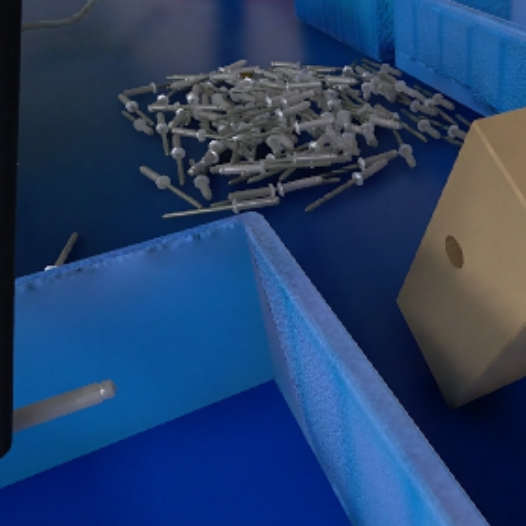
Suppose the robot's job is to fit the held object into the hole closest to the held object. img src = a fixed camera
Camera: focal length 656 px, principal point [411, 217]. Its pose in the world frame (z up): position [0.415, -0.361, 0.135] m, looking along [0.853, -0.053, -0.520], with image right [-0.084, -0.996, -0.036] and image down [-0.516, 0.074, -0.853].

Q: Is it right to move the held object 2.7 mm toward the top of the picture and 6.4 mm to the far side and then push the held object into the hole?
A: Yes. It's already straight, so go ahead.
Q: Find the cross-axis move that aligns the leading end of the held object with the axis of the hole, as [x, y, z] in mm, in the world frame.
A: [6.1, 2.7, -1.9]
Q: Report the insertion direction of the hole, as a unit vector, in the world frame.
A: [0.40, -0.92, 0.00]
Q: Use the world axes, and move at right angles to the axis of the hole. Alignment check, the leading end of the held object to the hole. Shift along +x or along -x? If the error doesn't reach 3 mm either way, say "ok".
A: +x
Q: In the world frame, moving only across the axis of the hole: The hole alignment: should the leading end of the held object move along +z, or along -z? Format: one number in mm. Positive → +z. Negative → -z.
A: -1.9
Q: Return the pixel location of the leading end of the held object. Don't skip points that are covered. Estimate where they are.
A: [116, 386]
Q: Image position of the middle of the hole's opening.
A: [454, 252]
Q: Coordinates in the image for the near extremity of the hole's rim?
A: [461, 249]
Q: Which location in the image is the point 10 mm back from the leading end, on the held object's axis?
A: [49, 409]
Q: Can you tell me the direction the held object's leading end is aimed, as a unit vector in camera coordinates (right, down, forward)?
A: [0.88, -0.26, 0.40]
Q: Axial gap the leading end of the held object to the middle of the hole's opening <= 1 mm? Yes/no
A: No
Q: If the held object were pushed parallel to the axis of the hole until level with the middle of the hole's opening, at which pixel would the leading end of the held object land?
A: [471, 259]
